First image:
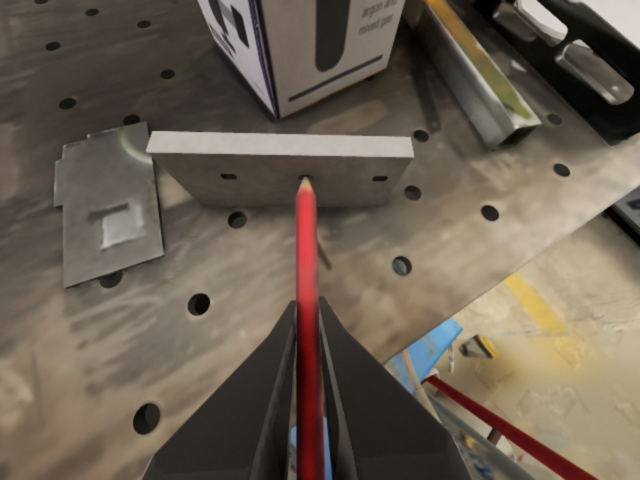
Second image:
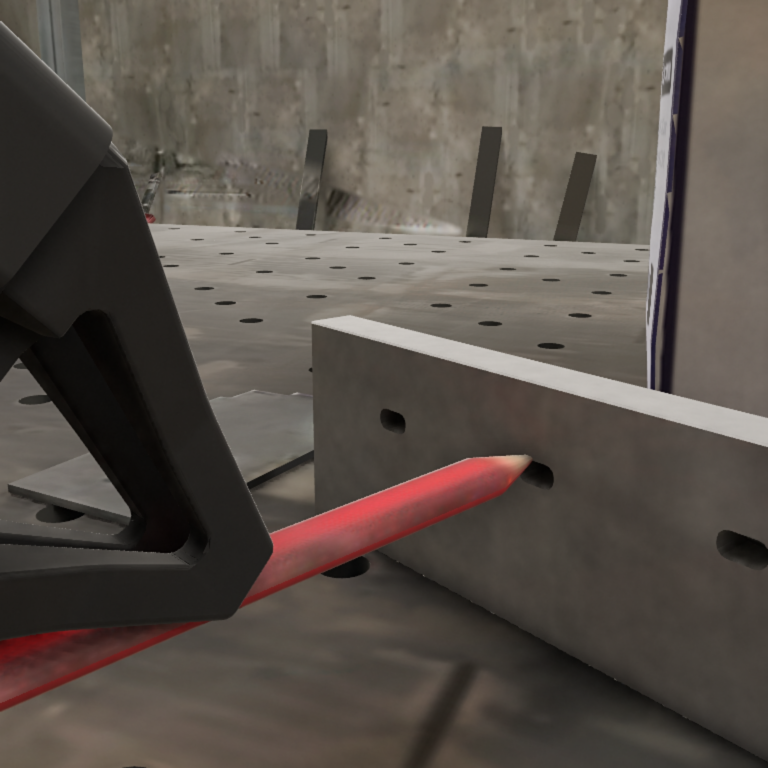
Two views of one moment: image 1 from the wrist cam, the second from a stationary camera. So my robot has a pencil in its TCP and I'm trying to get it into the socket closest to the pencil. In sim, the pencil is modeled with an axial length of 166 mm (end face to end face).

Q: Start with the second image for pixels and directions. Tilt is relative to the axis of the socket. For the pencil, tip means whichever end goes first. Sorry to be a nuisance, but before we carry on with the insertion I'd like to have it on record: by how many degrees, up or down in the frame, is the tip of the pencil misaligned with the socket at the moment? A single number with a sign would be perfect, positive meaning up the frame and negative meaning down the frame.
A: +3°
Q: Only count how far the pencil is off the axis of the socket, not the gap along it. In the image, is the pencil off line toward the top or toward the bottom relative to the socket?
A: Toward the top
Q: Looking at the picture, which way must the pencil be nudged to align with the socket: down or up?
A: Down
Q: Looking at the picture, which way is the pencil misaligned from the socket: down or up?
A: Up
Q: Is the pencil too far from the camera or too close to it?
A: Too close to the camera, by 2.3 mm.
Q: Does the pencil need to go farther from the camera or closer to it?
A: Farther from the camera, by 2.3 mm.
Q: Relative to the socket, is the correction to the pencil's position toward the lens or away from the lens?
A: Away from the lens
